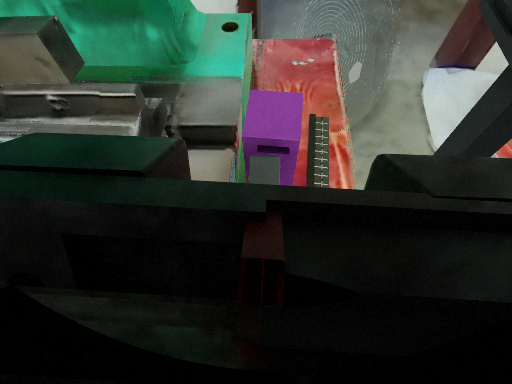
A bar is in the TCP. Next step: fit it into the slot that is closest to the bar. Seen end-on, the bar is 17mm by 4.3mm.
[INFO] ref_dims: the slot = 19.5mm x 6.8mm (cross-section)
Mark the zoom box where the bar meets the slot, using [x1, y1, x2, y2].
[240, 100, 340, 200]
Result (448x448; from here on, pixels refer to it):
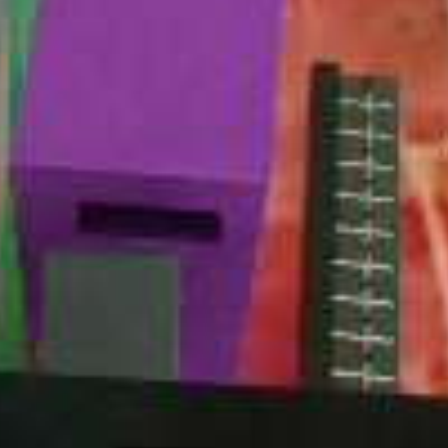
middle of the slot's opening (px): (147, 222)
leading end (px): (112, 247)
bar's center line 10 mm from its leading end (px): (109, 323)
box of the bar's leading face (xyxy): [44, 241, 180, 253]
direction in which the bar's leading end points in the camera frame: [0.04, -0.97, 0.26]
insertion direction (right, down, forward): [0.13, -0.87, 0.48]
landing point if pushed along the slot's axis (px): (118, 200)
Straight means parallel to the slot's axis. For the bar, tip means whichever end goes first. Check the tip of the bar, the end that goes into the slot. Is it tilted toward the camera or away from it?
Toward the camera
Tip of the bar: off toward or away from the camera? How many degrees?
Toward, 14°
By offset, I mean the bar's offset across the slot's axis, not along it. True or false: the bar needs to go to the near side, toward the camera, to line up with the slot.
False
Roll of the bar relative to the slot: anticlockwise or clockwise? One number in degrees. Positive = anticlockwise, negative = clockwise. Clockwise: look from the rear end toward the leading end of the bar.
+2
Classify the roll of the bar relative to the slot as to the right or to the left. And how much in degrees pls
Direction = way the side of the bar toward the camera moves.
2° left
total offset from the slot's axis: 5.6 mm
